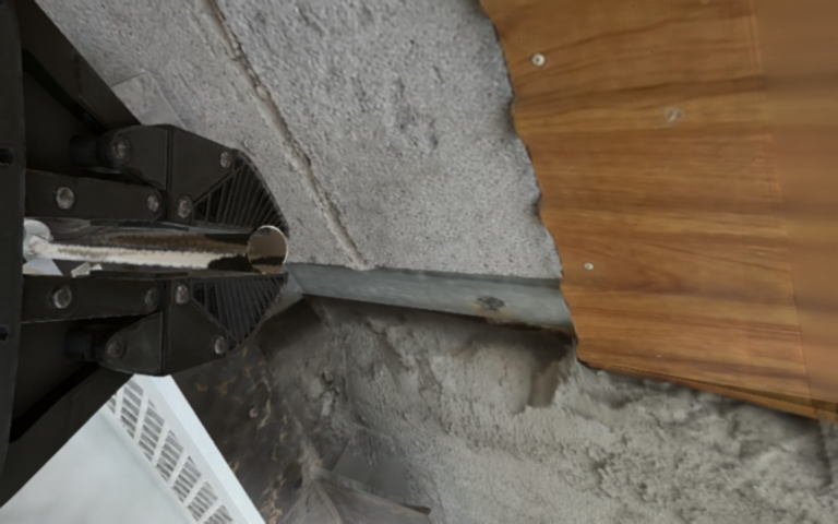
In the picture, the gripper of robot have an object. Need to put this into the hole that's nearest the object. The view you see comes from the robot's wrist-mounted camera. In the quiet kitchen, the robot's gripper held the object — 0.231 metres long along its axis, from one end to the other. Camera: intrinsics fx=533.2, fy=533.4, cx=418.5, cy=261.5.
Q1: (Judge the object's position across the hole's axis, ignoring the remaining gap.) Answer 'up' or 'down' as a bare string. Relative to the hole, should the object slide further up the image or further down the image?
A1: up
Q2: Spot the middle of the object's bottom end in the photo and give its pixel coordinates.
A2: (44, 245)
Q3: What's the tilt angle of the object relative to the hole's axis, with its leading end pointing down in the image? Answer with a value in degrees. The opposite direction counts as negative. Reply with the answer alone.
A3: +3
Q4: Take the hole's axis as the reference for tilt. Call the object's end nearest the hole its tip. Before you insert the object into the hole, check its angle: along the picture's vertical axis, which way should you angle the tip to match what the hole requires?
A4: Up
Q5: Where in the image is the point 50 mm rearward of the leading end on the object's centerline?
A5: (73, 245)
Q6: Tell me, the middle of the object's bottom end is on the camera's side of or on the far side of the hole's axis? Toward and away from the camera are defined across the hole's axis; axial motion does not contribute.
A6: Far side
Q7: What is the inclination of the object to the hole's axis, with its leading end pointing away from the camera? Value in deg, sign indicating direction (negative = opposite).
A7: +9
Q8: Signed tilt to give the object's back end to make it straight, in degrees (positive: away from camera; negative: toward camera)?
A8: +9°
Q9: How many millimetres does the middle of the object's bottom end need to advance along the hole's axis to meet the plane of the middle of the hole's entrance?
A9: 3.1 mm
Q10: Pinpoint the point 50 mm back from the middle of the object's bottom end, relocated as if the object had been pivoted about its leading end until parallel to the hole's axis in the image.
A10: (87, 253)
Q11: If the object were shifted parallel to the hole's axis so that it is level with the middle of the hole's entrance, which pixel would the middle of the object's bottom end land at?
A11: (42, 244)
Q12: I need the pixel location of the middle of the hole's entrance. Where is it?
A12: (32, 237)
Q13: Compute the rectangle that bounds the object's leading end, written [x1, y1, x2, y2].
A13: [29, 232, 59, 258]
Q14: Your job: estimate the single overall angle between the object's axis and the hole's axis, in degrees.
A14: 10°
